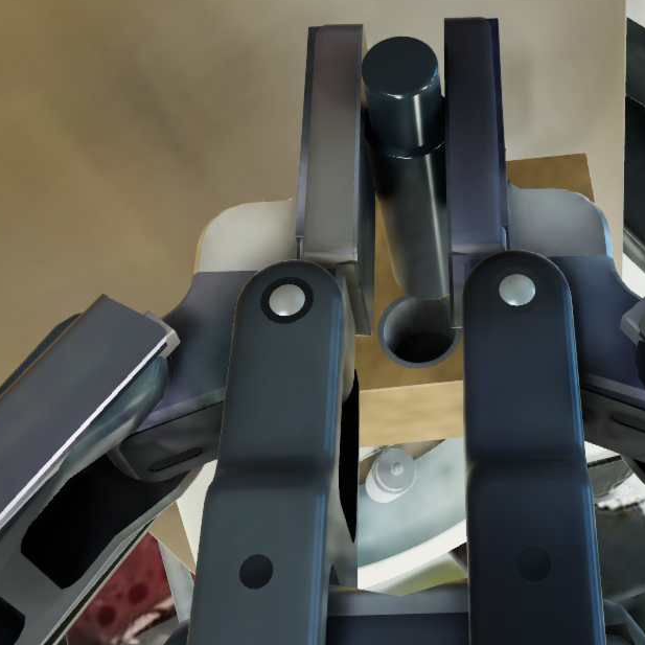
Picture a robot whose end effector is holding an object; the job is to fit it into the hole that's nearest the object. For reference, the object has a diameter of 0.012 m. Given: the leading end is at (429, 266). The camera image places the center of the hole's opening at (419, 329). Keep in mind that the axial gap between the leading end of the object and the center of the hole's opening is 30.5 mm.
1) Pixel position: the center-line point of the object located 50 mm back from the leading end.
(402, 85)
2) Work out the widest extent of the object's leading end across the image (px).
74 px
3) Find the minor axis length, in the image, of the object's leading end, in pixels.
66 px
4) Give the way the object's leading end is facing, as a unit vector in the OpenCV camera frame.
[0.05, 0.56, 0.83]
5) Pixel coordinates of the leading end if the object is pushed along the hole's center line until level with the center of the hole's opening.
(443, 351)
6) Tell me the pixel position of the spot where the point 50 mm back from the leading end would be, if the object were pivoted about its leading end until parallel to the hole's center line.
(398, 67)
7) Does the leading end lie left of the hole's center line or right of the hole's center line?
Right
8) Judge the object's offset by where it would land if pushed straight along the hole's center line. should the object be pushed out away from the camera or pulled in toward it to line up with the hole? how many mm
pushed out away from the camera, 5.3 mm
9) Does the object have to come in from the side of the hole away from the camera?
No
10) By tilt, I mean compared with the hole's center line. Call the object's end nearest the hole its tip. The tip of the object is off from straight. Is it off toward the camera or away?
away
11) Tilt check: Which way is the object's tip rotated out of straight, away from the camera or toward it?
The tip is rotated 3° away from the camera.
